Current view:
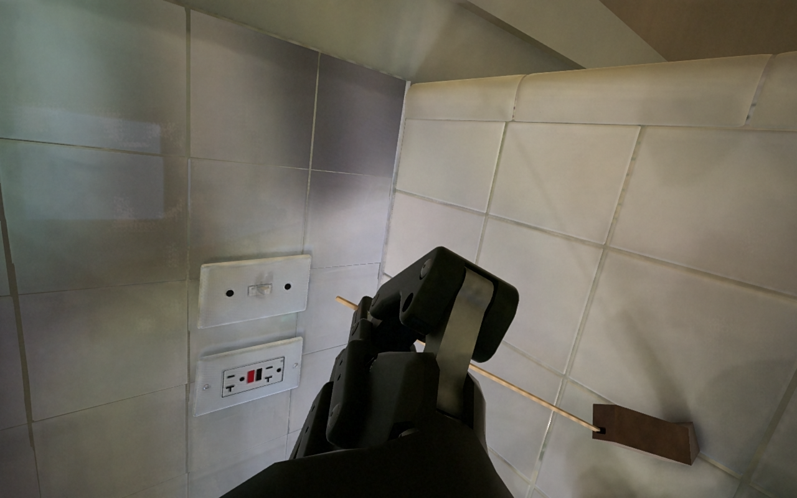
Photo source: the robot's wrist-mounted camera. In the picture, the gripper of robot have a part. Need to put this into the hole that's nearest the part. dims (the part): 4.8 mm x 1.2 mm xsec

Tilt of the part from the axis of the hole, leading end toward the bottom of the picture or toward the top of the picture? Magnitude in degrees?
Down, 7.8°

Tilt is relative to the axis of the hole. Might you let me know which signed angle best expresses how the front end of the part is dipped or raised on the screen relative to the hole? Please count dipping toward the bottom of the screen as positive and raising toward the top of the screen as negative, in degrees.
+7.8°

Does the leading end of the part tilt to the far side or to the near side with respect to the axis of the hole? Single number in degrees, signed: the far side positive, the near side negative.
+5.0

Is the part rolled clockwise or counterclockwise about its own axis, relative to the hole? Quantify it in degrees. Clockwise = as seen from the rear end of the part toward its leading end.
Can't tell exactly from this view: somewhere between 22.0° clockwise and 16.0° counterclockwise. I'd look again from closer, or from another side.

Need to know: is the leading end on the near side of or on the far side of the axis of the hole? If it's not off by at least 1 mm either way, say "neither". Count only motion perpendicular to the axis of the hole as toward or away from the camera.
neither
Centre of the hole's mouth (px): (600, 430)
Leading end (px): (597, 430)
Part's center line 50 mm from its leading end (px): (532, 397)
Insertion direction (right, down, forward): [0.93, 0.34, 0.14]
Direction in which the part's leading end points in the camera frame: [0.86, 0.48, 0.18]
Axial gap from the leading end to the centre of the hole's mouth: 2.5 mm
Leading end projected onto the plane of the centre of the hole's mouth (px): (600, 431)
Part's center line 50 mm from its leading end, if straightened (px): (525, 407)
